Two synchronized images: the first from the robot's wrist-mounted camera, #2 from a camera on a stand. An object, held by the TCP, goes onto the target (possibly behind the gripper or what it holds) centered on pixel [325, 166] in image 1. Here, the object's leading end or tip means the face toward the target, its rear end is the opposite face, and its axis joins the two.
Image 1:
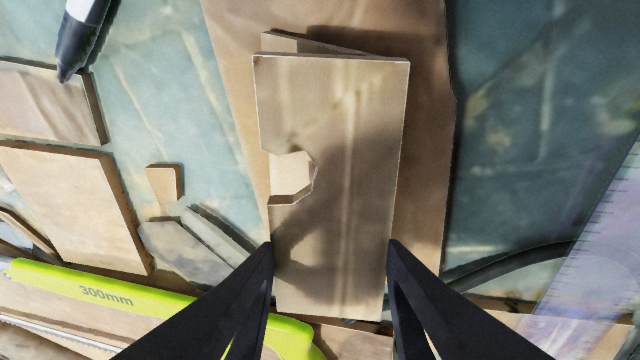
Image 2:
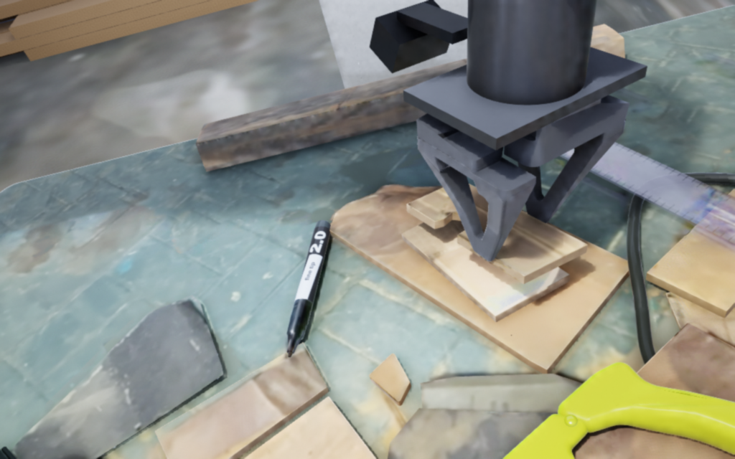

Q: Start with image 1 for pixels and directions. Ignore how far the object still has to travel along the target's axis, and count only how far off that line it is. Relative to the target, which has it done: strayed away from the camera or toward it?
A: away
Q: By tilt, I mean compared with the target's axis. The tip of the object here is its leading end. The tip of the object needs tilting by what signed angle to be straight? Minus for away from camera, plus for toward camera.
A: +8°
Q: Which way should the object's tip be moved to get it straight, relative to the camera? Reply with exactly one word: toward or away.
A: toward
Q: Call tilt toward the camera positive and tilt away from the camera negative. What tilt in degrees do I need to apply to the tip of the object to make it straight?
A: +8°
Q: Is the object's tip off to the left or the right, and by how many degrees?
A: The left, 8°
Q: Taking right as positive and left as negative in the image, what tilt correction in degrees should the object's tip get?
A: 8°
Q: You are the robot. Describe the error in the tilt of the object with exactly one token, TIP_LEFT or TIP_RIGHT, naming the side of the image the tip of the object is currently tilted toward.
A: TIP_LEFT
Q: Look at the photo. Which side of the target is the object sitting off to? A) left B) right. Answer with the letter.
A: B
